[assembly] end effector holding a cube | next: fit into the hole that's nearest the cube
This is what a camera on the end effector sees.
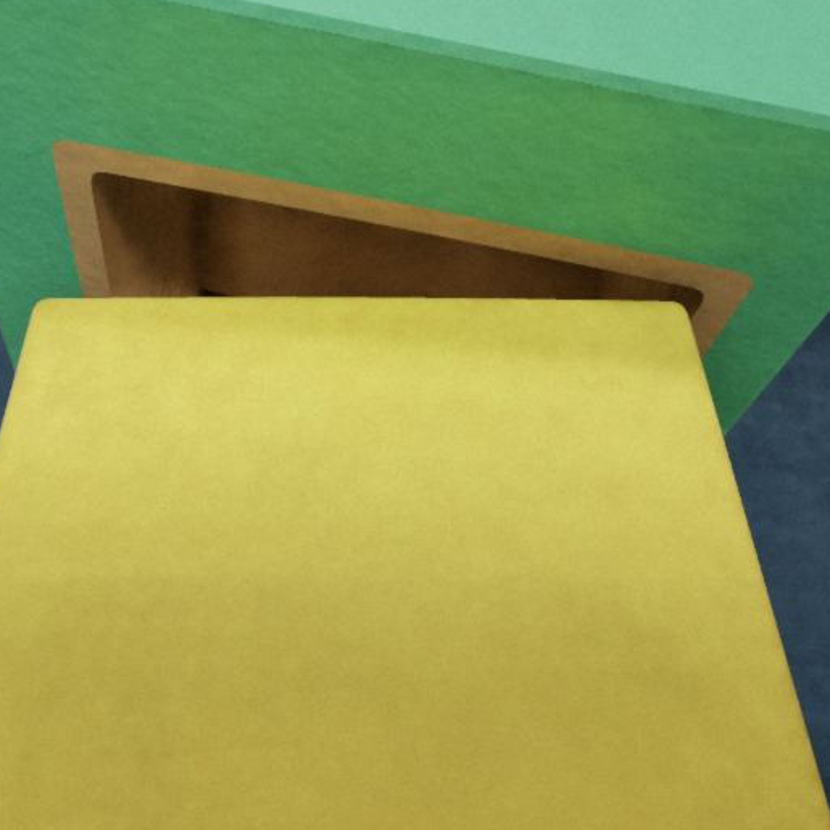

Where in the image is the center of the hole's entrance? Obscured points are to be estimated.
(364, 393)
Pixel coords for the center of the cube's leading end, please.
(356, 476)
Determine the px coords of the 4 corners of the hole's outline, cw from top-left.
(88, 165), (712, 290), (546, 542), (138, 459)
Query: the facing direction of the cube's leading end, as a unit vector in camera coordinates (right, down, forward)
[-0.01, -0.74, 0.67]
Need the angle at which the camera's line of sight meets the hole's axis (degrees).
59 degrees
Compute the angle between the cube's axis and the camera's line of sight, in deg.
57 degrees
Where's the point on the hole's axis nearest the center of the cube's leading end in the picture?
(347, 477)
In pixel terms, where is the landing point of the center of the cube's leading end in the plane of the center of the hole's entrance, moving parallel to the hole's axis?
(373, 392)
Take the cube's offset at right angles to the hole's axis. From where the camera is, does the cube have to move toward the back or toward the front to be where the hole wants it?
back
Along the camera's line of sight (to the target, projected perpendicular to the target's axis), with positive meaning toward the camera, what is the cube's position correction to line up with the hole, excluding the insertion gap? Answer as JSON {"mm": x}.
{"mm": -0.7}
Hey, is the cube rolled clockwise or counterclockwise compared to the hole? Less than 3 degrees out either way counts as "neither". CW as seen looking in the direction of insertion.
counterclockwise
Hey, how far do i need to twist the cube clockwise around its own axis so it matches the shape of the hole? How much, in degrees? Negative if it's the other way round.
+6
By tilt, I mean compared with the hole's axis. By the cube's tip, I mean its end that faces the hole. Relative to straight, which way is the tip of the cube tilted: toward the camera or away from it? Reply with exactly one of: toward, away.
away
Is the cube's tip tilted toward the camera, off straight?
No.
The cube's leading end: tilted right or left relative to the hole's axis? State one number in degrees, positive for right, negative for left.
-9
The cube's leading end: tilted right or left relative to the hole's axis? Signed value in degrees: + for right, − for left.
-9
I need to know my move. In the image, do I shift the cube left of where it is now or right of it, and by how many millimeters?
Left of it, 1.2 mm
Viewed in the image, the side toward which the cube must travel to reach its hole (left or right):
Left
